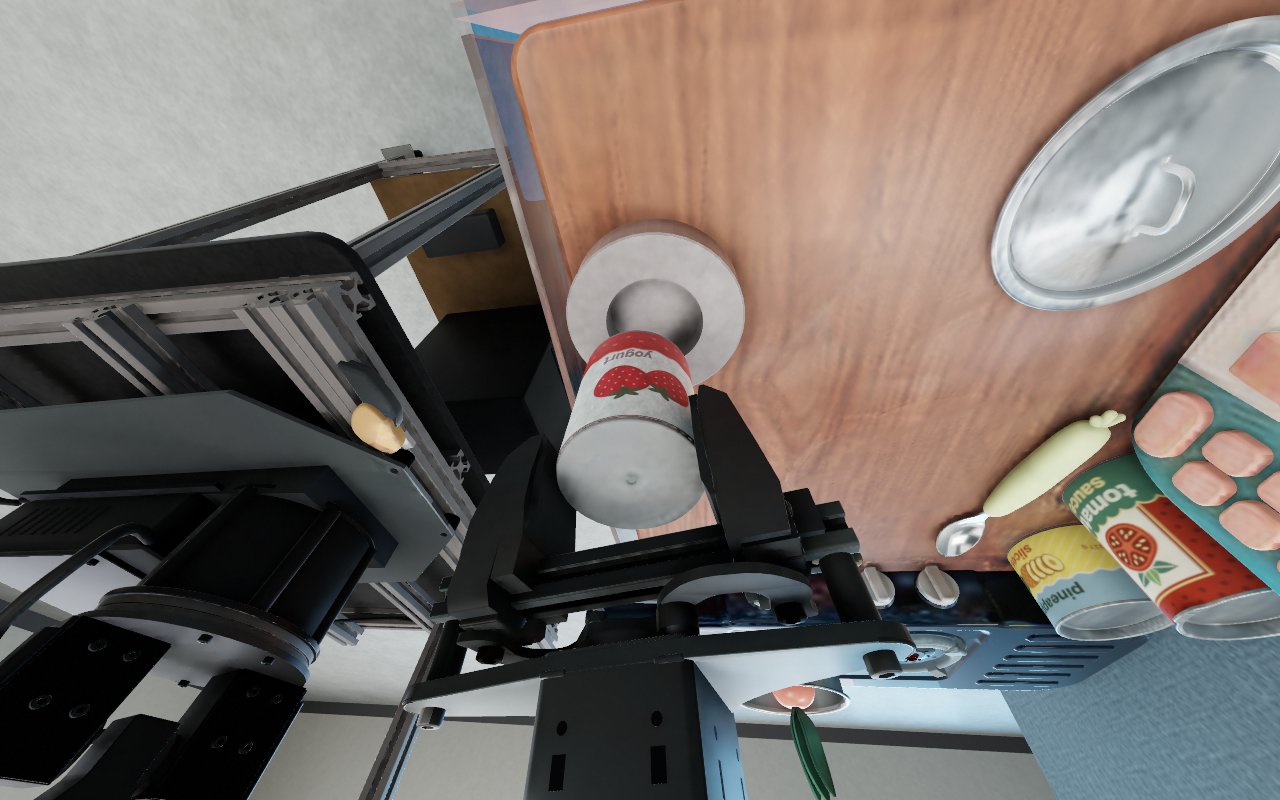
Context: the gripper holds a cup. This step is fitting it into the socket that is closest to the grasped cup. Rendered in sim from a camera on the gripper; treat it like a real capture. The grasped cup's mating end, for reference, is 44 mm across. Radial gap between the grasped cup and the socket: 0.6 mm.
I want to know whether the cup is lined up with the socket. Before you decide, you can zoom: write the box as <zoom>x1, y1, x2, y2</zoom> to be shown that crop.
<zoom>460, 90, 870, 500</zoom>
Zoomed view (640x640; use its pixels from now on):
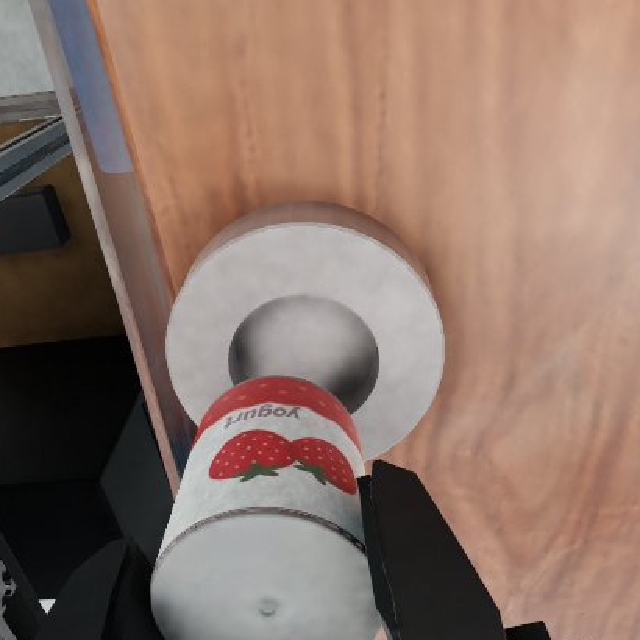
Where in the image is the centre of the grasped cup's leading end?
[277, 449]
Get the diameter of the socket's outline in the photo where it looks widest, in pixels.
151
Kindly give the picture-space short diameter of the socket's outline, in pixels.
134
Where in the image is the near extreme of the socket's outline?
[311, 294]
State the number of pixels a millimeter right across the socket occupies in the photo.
3.3
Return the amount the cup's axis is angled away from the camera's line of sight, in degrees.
30
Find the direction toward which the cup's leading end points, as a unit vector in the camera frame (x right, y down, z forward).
[0.03, -0.55, 0.84]
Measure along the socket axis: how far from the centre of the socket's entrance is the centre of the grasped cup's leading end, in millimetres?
31 mm
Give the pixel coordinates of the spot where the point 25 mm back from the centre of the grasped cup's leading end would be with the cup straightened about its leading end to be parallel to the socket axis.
[270, 512]
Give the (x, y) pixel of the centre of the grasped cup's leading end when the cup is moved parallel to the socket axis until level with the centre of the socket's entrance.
[285, 388]
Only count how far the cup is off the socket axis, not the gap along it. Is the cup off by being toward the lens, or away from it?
Away from the lens, 8 mm.
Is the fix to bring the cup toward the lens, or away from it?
Toward the lens, 8 mm.
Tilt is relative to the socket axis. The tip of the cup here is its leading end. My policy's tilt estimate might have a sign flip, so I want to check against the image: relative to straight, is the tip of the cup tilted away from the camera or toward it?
The tip is tilted away from the camera.
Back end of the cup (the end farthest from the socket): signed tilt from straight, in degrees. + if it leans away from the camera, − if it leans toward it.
-7°
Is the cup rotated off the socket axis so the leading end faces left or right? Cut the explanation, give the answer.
Left
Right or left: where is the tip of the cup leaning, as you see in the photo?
left
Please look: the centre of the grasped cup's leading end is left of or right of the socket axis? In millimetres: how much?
5 mm left
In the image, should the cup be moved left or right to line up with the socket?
Right
